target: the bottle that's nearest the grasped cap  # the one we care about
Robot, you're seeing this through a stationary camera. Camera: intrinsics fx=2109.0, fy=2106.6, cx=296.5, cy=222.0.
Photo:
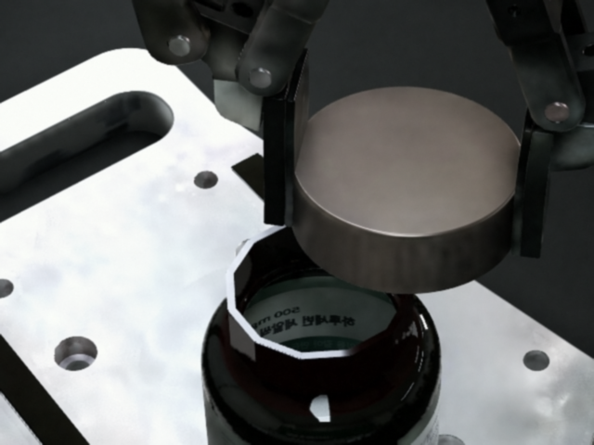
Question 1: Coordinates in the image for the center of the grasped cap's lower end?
(404, 215)
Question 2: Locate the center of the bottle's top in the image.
(319, 285)
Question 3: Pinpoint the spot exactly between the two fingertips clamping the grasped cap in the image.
(402, 222)
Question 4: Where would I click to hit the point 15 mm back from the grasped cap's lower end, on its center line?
(406, 167)
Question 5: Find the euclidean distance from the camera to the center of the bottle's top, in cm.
53.6 cm
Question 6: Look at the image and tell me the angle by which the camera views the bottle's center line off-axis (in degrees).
40.3 degrees
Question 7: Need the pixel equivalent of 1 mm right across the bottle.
3.9
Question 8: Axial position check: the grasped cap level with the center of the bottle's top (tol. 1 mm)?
no
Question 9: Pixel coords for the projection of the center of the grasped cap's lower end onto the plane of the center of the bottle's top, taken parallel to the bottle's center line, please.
(402, 313)
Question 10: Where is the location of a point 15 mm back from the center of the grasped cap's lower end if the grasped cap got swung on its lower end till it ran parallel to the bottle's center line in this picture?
(405, 172)
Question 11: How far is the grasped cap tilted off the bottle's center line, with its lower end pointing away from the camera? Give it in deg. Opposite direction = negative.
-6.3
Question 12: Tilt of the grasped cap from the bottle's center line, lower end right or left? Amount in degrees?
left, 1.2 degrees
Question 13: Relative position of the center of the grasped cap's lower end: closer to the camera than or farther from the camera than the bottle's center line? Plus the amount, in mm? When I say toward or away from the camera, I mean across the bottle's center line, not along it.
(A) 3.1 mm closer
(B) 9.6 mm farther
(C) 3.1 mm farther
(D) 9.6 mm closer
D
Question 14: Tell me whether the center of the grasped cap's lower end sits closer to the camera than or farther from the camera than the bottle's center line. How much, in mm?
closer, 9.6 mm
